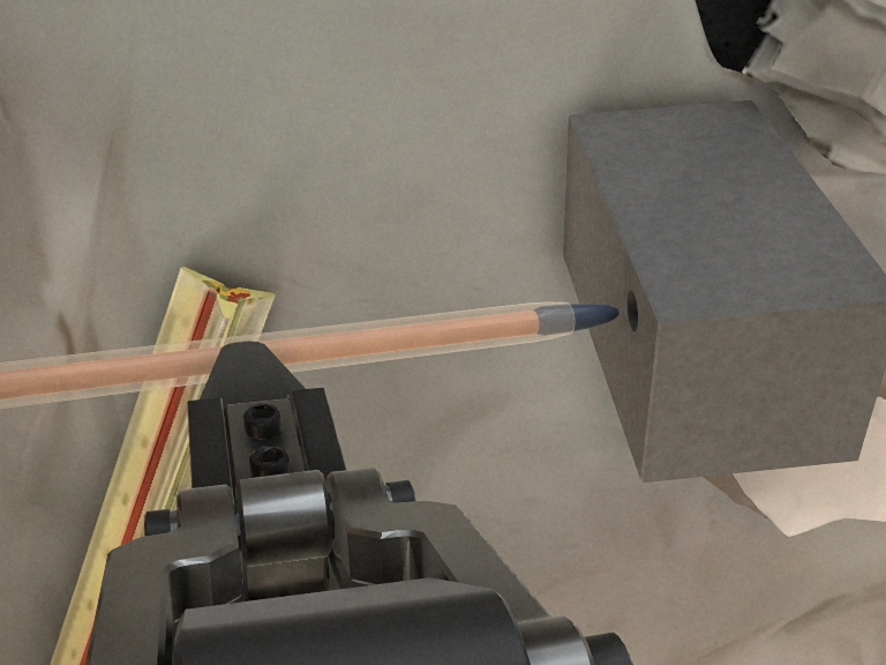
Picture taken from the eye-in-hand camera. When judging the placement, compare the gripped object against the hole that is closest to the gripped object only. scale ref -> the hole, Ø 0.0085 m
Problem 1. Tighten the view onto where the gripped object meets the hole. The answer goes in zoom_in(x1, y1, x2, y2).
zoom_in(500, 250, 720, 470)
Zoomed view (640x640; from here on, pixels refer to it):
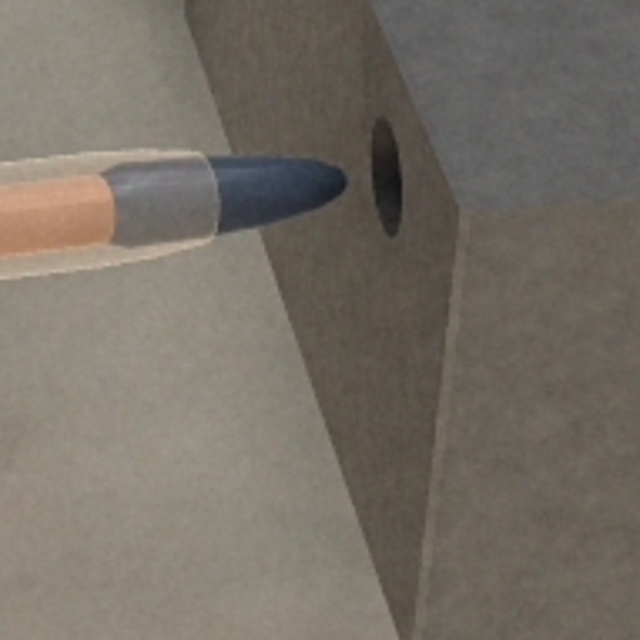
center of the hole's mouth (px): (386, 176)
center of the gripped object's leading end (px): (345, 180)
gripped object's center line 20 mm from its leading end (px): (81, 211)
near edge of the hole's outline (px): (401, 175)
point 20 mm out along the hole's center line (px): (100, 203)
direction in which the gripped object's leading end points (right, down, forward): [0.95, -0.11, 0.29]
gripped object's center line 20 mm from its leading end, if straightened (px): (63, 206)
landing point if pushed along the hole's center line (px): (376, 177)
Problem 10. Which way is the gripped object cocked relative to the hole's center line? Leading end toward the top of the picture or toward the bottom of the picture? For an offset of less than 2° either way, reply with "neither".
neither
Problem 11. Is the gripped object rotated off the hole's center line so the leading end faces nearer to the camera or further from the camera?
further
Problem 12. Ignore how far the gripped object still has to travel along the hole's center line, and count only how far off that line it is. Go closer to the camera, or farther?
Closer.
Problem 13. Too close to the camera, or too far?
Too far.
